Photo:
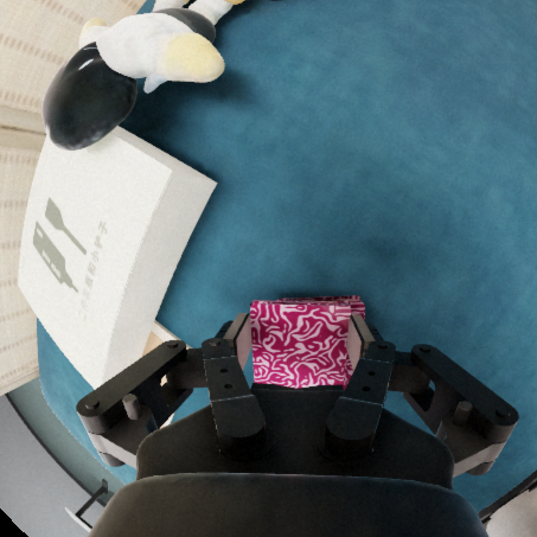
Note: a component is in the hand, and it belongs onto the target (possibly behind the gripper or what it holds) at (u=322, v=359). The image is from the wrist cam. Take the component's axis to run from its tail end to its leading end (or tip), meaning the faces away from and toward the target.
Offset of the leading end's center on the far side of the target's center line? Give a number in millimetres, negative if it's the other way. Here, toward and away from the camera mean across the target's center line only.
-4
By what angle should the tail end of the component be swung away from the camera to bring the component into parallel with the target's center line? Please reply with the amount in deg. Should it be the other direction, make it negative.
-1
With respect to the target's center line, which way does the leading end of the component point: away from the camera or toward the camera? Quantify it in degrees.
Toward, 1 degree
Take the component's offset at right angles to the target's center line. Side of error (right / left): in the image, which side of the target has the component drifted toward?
Left
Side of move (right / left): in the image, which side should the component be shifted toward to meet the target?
Right
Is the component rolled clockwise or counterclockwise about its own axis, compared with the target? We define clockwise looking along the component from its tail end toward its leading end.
Clockwise
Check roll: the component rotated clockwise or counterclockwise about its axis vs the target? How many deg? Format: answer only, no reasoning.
Clockwise, 5 degrees
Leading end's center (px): [298, 363]
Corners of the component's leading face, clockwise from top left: [250, 298], [349, 301], [336, 411], [256, 408]
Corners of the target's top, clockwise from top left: [276, 301], [365, 300], [360, 407], [286, 403]
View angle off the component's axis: 36 degrees
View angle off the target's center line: 32 degrees
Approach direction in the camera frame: [0.20, -0.14, 0.97]
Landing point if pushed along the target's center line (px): [303, 349]
